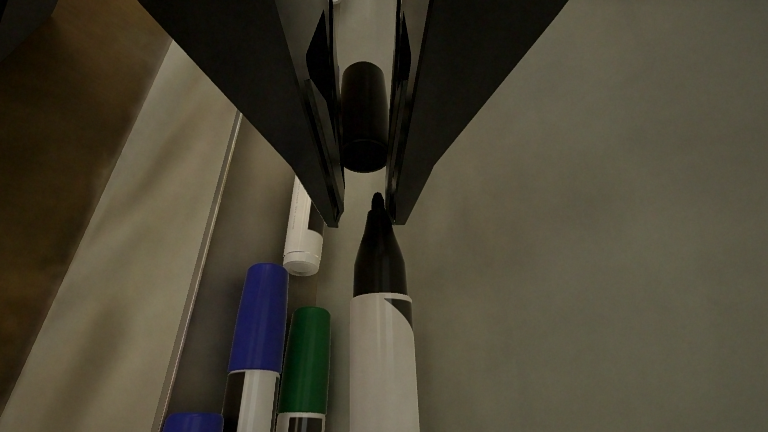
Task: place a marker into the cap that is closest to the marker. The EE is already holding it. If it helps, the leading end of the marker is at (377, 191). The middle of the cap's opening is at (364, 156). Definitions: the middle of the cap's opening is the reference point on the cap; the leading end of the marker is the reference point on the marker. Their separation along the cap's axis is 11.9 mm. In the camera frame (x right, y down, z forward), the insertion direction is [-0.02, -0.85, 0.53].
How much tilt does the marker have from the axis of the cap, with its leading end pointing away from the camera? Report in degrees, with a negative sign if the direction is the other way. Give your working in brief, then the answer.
If it were straight, the marker would be seen about 54° from end-on
It's seen about 62° from end-on
Its tail end leans 62 - 54 = 8° away from the camera, so its leading end points toward the camera
Final answer: -8
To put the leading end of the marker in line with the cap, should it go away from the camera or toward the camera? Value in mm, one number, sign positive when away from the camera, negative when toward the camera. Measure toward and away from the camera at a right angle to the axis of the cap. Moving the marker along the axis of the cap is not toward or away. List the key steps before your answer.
Leading end at (377, 191), cap at (364, 156)
Gap along the axis ≈ 11.9 mm
Pushed straight in, it lands at (377, 162)
Its miss has a component of 6.0 px away from the camera
Scale that way ≈ 1.97 px/mm
Offset = 6.0 / 1.97 = 3.0 mm
Final answer: -3.0
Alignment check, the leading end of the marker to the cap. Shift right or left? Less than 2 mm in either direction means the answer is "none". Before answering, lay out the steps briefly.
Leading end at (377, 191), cap at (364, 156)
Gap along the axis ≈ 11.9 mm
Pushed straight in, it lands at (377, 162)
Its miss has a component of 12.9 px right
Scale that way ≈ 3.02 px/mm
Offset = 12.9 / 3.02 = 4.3 mm
Final answer: left
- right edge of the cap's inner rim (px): (387, 156)
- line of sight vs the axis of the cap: 49°
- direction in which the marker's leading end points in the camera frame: [-0.03, -0.91, 0.42]
